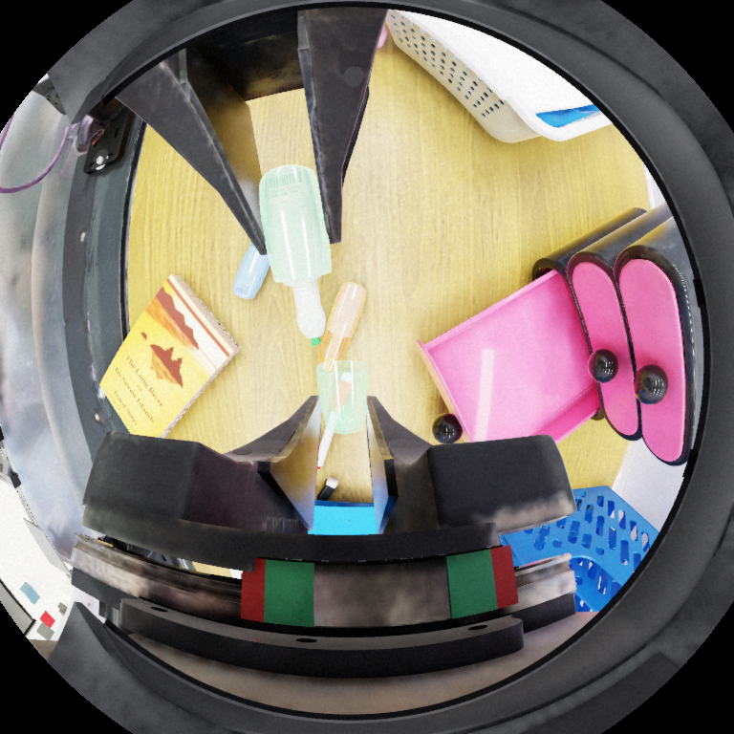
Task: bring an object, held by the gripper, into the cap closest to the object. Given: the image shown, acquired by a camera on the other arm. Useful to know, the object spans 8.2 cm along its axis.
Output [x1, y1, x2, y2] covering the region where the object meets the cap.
[250, 260, 380, 390]
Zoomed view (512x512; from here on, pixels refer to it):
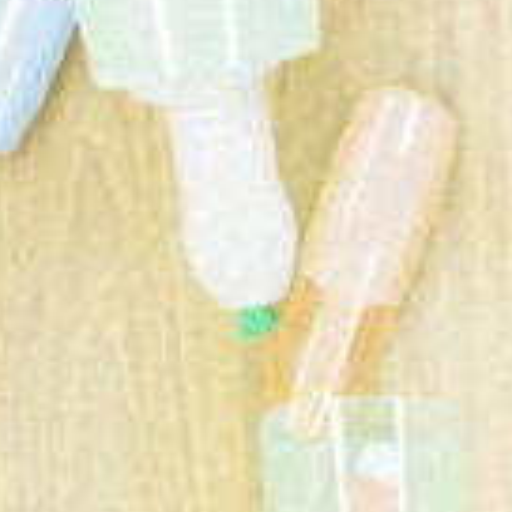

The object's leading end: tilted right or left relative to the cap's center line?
Right

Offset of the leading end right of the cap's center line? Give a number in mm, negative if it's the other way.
-11.6

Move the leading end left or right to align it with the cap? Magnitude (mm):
Right, 11.6 mm
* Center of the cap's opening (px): (361, 418)
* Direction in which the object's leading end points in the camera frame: [0.11, 0.87, 0.47]
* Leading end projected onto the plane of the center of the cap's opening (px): (266, 420)
